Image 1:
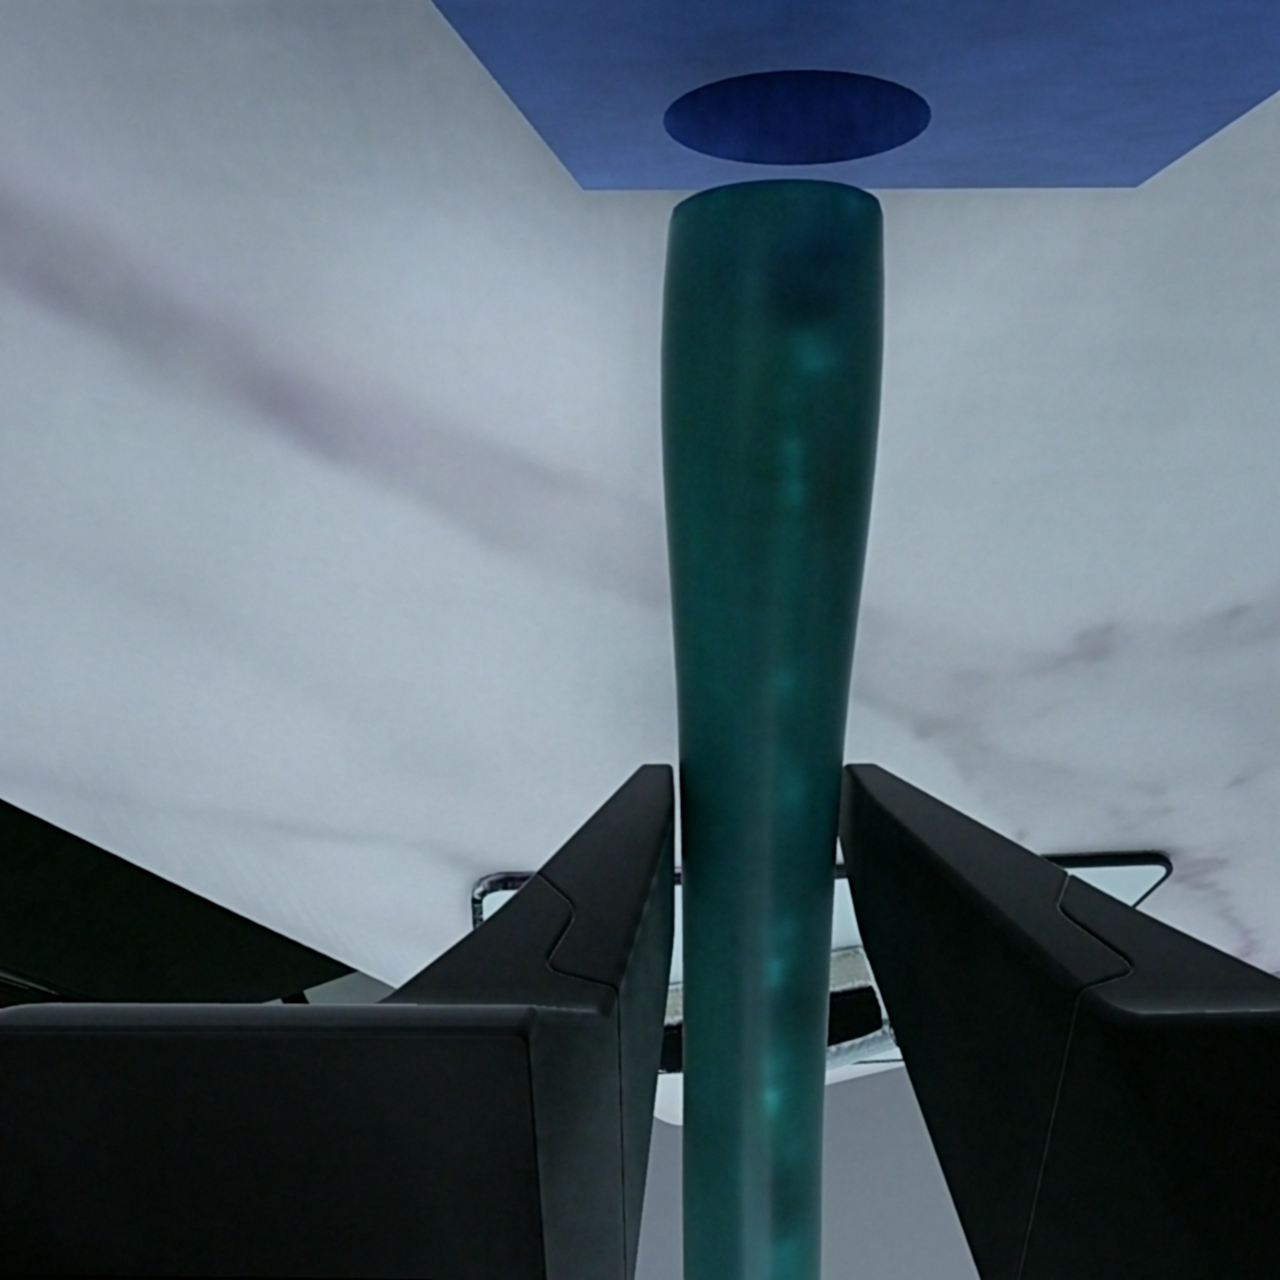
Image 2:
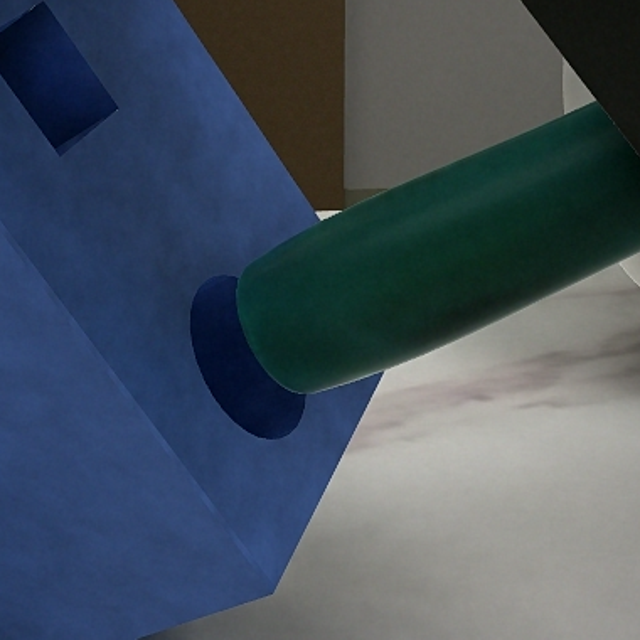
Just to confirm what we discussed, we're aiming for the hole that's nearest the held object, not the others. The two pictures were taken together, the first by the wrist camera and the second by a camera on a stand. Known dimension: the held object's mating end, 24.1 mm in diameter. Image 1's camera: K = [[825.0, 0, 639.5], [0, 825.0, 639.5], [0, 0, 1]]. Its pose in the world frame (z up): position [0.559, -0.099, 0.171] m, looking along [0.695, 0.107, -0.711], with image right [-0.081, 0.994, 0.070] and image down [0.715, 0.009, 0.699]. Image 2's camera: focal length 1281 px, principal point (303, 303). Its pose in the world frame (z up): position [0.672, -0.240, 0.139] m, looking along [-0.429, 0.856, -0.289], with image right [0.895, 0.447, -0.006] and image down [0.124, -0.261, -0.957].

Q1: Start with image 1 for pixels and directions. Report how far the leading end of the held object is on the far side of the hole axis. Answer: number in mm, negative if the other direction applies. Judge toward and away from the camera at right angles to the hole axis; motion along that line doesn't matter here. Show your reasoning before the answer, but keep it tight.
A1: Image 1: leading end at (773, 203), hole at (794, 124)
Image 2: leading end at (277, 329), hole at (250, 355)
Let g be the gap along the axis, d the offset away from image 1's camera, and s the offset to the right in image 1
s ≈ -1.5 mm
In image 1 it looks 6.9 mm out along the axis: 0.95 g + 0.3 d = 6.9
In image 2 it looks -1.9 mm across the axis (down is positive): 0.95 d - 0.31 s = -1.9
Solving: g = 8.0 mm, d = -2.5 mm
So: -2.5
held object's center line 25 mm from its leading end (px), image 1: (768, 448)
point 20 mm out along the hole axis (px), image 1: (779, 328)
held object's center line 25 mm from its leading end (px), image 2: (415, 264)
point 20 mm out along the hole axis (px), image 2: (351, 309)
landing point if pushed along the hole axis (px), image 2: (238, 348)
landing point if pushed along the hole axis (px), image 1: (779, 116)

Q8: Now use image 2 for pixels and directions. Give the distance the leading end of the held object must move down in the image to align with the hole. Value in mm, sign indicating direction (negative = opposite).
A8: 1.9

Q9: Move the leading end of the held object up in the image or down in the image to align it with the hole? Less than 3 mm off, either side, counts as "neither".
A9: neither

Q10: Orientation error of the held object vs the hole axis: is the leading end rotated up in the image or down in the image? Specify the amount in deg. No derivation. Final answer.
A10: down, 1°

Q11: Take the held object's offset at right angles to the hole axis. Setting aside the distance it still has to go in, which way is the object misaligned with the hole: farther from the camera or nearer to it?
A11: Nearer

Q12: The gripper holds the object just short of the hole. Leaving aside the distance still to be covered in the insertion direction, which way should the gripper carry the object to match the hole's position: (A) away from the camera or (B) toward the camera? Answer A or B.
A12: A
